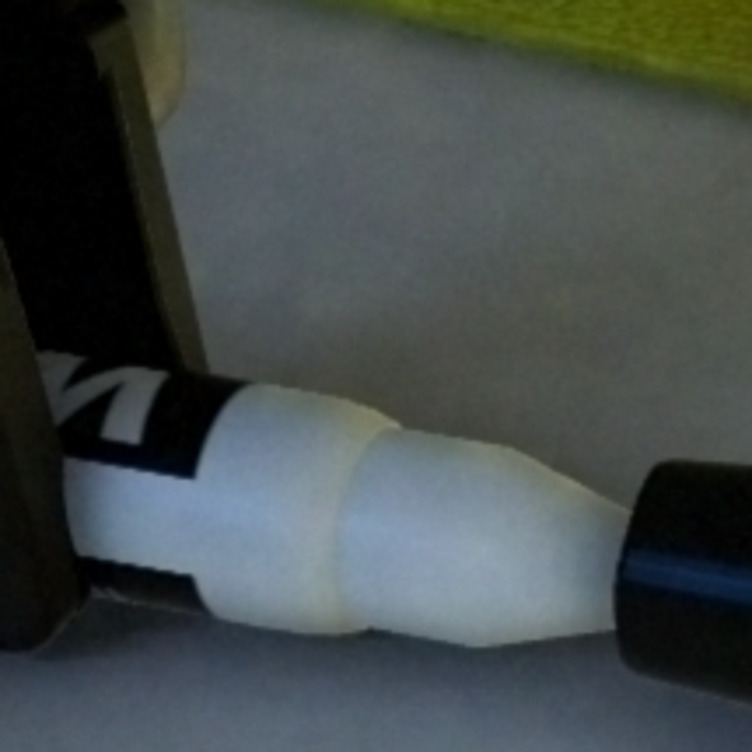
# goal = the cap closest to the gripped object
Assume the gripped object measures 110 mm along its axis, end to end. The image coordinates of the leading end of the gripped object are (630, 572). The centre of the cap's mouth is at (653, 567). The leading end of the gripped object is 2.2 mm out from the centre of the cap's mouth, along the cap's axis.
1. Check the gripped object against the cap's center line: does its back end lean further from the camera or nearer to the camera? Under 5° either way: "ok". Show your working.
Leading end at (630, 572)
30 mm back along its center line: (229, 498)
If it were straight, that would be at (231, 504)
The difference has a component of 2.7 px nearer to the camera
At about 6.45 px/mm, that's 2.7 / 6.45 = 0.4 mm
Its back end leans asin(0.4 / 30) = 1° that way, so its leading end points further from the camera
Answer: ok

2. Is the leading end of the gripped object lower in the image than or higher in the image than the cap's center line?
lower

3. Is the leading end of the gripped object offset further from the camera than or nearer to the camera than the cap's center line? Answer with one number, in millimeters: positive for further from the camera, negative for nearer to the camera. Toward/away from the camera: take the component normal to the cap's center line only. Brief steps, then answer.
Leading end at (630, 572), cap at (653, 567)
Gap along the axis ≈ 2.2 mm
Pushed straight in, it lands at (660, 578)
Its miss has a component of 8.8 px further from the camera
Scale that way ≈ 3.64 px/mm
Offset = 8.8 / 3.64 = 2.4 mm
Answer: 2.4
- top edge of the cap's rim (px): (670, 462)
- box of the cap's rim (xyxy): [620, 463, 683, 671]
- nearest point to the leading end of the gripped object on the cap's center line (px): (622, 562)
